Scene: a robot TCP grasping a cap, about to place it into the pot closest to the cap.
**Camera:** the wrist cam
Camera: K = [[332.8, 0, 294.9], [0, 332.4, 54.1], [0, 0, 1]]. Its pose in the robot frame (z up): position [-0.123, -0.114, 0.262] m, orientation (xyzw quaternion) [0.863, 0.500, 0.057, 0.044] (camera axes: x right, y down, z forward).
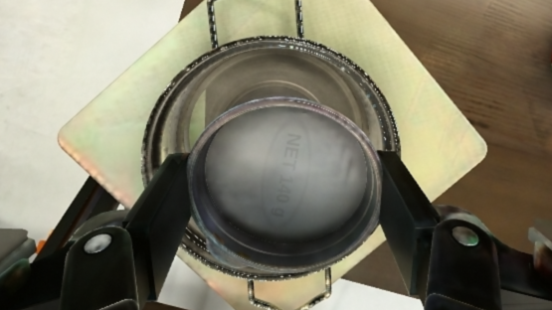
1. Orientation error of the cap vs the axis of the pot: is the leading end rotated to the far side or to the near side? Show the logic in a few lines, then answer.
If it were straight, the cap would be seen about 28° from end-on
It's seen about 35° from end-on
Its back end leans 35 - 28 = 7° to the far side, so its leading end points to the near side
Final answer: Near side
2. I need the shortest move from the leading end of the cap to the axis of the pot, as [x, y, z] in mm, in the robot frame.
[-2.0, -3.9, 0.0]
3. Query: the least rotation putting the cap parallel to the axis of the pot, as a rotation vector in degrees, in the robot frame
[-8, -4, 0]
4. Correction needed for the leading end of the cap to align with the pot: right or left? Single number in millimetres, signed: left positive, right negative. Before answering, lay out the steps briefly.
Leading end at [285, 176], pot at [273, 164]
Gap along the axis ≈ 10.0 mm
Pushed straight in, it lands at [284, 163]
Its miss has a component of 11.3 px right
Scale that way ≈ 2.6 px/mm
Offset = 11.3 / 2.6 = 4.3 mm
Final answer: +4.3
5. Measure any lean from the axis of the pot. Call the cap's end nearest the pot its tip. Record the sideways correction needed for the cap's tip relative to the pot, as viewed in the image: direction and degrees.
Left, 5°
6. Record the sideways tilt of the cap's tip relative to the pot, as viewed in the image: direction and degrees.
Right, 5°
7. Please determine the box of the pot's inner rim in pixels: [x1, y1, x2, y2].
[145, 41, 395, 276]
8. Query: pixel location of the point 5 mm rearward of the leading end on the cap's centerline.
[284, 185]
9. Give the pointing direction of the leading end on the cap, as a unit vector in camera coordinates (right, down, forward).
[0.04, -0.25, 0.97]
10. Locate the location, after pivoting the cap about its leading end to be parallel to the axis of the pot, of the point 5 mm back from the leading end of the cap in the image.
[285, 183]
